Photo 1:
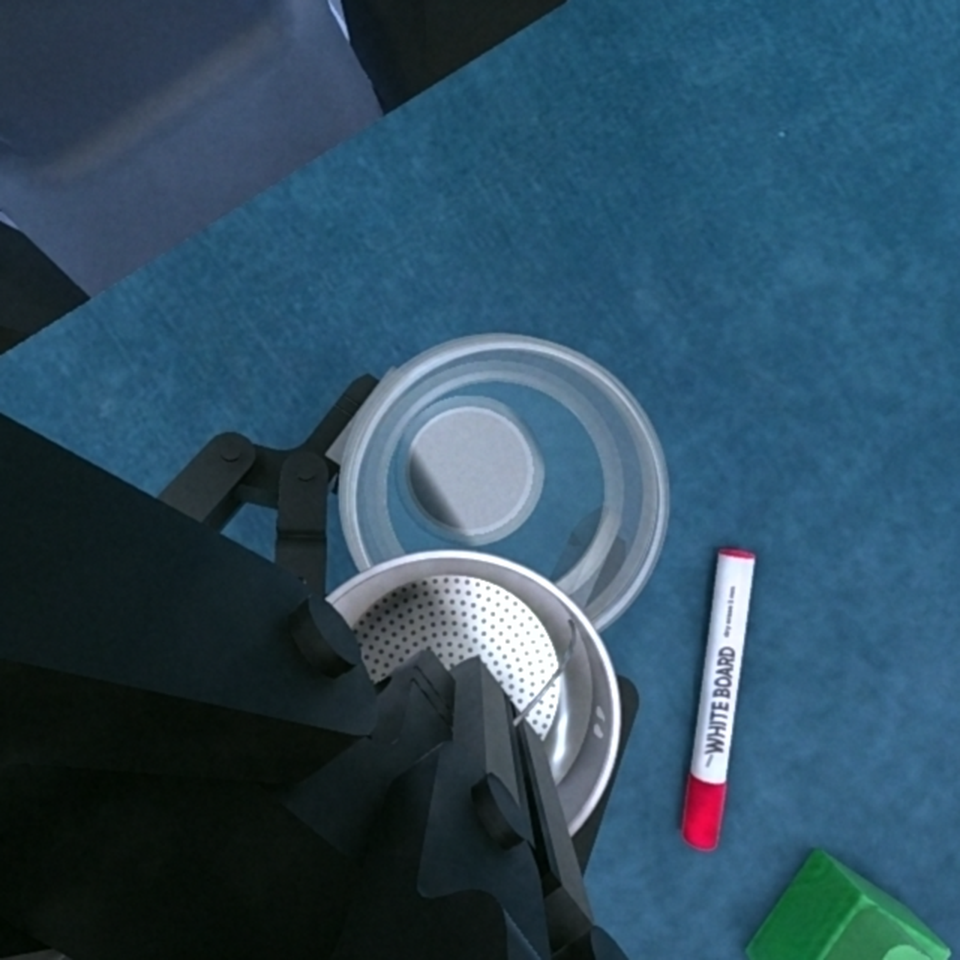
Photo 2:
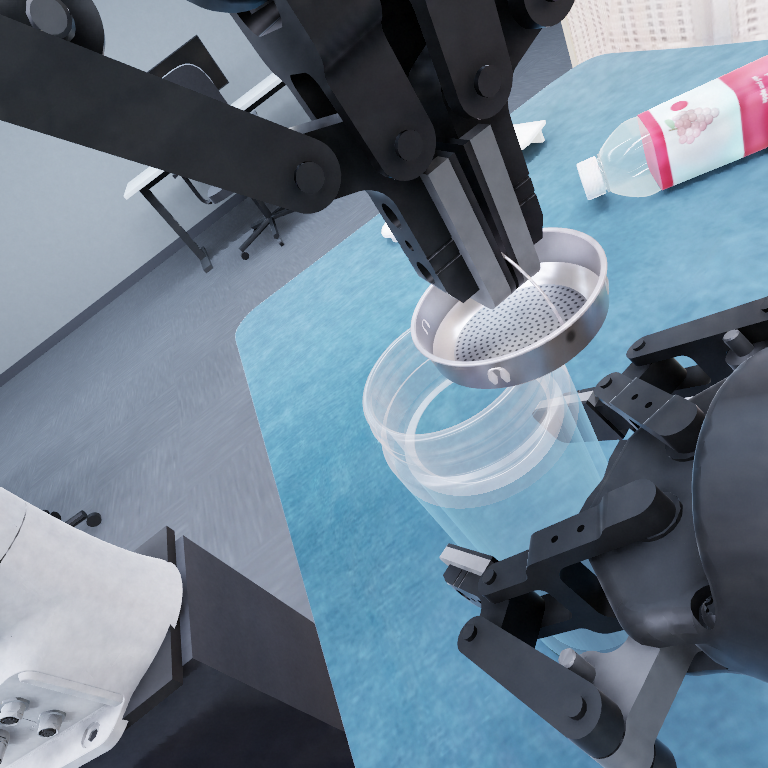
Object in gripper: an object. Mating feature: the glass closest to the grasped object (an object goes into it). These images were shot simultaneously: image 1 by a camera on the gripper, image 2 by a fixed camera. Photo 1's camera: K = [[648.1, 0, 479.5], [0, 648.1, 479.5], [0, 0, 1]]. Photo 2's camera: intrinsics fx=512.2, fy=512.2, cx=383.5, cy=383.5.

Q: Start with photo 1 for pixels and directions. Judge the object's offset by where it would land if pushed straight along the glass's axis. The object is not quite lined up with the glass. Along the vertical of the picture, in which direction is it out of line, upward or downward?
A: Downward

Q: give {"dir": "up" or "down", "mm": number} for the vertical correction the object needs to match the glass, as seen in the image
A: {"dir": "up", "mm": 30}

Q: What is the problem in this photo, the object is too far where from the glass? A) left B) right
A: A

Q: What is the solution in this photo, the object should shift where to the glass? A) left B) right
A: B
